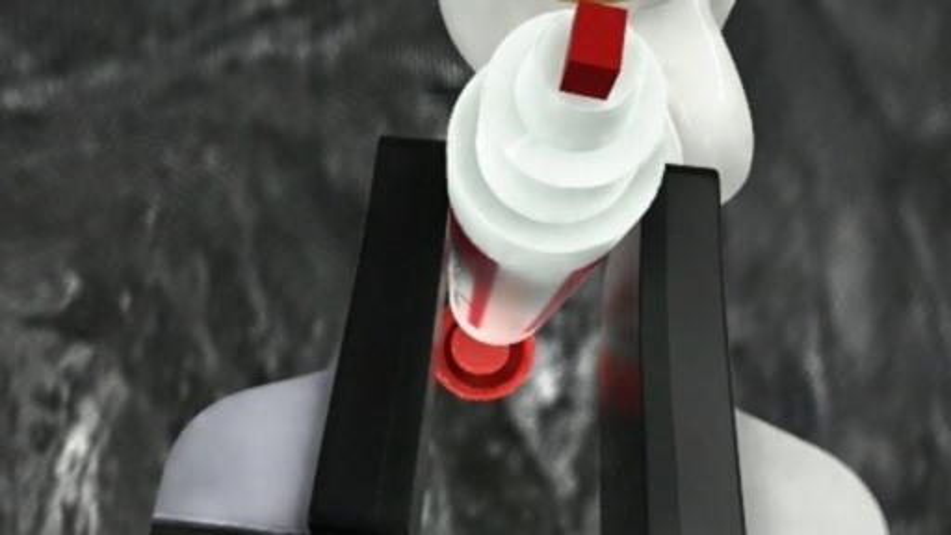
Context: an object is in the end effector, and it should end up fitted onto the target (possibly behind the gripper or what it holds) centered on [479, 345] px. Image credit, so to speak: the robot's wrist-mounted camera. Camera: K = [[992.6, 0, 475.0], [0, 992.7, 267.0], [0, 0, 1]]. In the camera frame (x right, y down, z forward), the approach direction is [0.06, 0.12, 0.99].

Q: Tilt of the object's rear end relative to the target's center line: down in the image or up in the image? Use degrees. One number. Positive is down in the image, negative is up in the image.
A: -2

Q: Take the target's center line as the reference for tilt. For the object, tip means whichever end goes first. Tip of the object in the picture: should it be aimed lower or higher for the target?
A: higher

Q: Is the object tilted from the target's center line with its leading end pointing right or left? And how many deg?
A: left, 5°

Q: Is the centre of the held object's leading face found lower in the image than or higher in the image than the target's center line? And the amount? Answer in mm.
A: higher, 8.3 mm

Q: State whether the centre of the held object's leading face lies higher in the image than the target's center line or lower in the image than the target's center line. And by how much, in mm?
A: higher, 8.3 mm
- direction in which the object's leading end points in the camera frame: [-0.02, 0.15, 0.99]
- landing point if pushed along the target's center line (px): (500, 296)
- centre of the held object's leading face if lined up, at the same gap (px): (478, 344)
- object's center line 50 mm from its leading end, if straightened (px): (482, 254)
